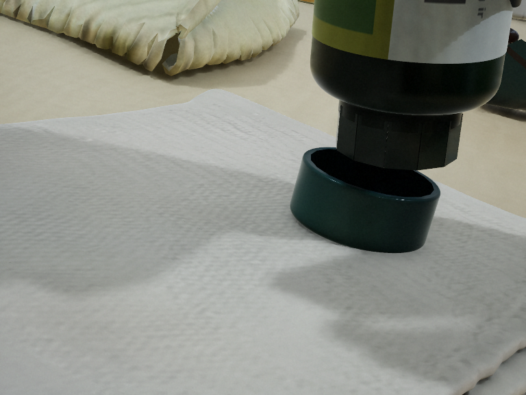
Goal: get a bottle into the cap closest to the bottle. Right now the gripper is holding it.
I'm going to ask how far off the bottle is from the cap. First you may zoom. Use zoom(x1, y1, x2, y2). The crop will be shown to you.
zoom(216, 0, 526, 310)
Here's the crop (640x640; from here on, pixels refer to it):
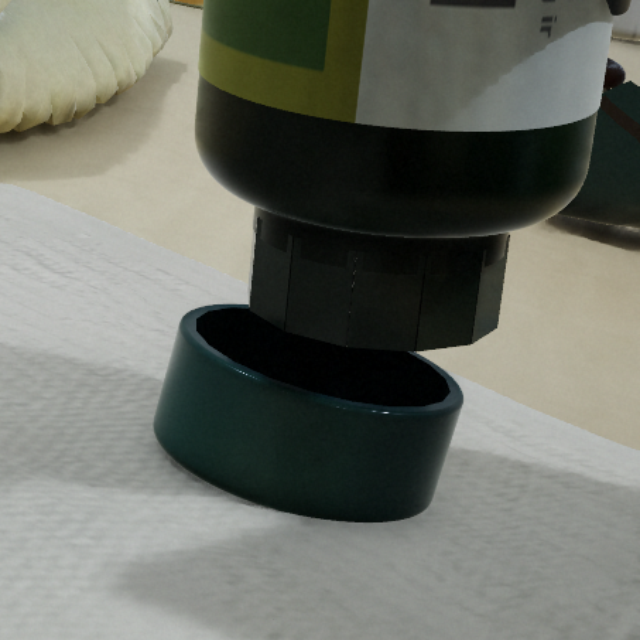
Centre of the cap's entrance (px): x=322, y=356
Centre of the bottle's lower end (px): x=370, y=308
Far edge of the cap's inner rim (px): x=333, y=322
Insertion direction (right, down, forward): [-0.23, 0.92, 0.33]
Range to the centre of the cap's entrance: 28.1 cm
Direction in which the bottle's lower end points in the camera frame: [-0.06, 0.93, 0.36]
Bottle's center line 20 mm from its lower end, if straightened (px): x=413, y=162
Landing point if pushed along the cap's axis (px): x=355, y=361

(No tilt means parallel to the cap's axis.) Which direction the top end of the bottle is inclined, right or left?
It is inclined to the left.

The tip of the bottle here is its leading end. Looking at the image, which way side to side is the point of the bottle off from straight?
Right

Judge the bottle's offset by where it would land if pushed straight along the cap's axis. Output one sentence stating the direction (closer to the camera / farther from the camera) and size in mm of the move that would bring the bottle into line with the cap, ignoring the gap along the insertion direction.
Move it 1.9 mm closer to the camera.

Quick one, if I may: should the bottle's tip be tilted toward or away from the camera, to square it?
Toward

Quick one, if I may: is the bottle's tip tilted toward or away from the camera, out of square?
Away
